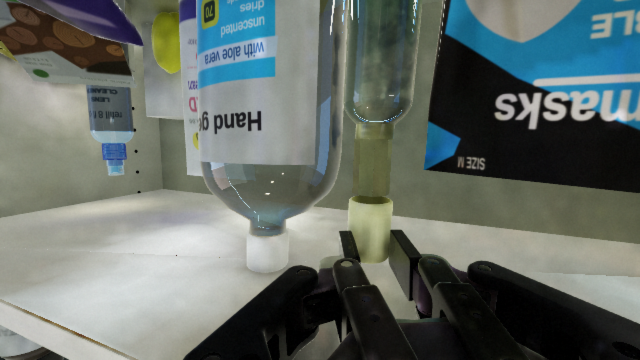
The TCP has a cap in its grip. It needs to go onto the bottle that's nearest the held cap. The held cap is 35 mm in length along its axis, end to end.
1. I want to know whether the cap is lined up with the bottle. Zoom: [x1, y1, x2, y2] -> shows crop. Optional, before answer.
[330, 180, 430, 280]
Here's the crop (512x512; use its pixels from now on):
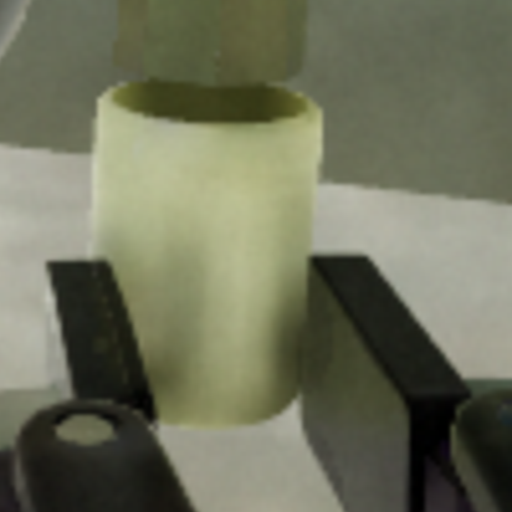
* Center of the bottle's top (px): (208, 67)
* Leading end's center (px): (209, 98)
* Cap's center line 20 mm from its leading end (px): (202, 268)
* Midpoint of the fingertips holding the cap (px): (201, 337)
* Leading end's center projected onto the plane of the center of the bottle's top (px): (210, 68)
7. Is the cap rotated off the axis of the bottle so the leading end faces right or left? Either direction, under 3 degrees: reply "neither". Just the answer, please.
neither
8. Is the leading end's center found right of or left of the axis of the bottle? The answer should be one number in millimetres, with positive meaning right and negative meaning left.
0.3
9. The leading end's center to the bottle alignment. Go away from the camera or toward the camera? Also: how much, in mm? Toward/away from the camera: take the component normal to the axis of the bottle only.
Unclear from this view: probably between 10.0 mm toward and 3.0 mm away. I'd look again from closer, or from another side.
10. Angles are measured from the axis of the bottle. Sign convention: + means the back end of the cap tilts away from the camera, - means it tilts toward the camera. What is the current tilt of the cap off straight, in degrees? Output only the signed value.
+2
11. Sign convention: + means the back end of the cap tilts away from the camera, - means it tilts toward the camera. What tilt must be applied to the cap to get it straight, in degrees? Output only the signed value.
-2
